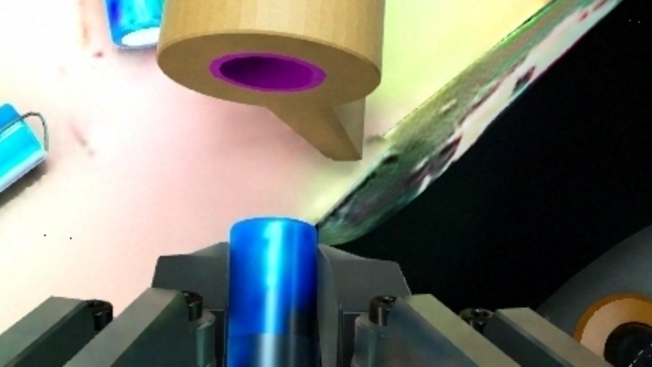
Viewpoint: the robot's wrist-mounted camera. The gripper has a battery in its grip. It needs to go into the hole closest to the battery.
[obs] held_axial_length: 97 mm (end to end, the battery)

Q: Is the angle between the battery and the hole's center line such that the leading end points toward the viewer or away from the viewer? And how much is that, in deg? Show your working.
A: If it were straight, the battery would be seen about 79° from end-on
It's seen about 76° from end-on
Its tail end leans 79 - 76 = 3° toward the viewer, so its leading end points away from the viewer
So: 3° away
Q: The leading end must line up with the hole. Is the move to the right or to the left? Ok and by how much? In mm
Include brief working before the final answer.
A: Leading end at (273, 227), hole at (268, 73)
Gap along the axis ≈ 32.3 mm
Pushed straight in, it lands at (287, 76)
Its miss has a component of 19.4 px to the right
Scale that way ≈ 4.61 px/mm
Offset = 19.4 / 4.61 = 4.2 mm
So: 4.2 mm left
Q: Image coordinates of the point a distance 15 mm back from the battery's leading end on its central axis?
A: (271, 303)
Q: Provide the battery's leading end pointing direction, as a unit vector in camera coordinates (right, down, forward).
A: [0.02, -0.87, 0.50]
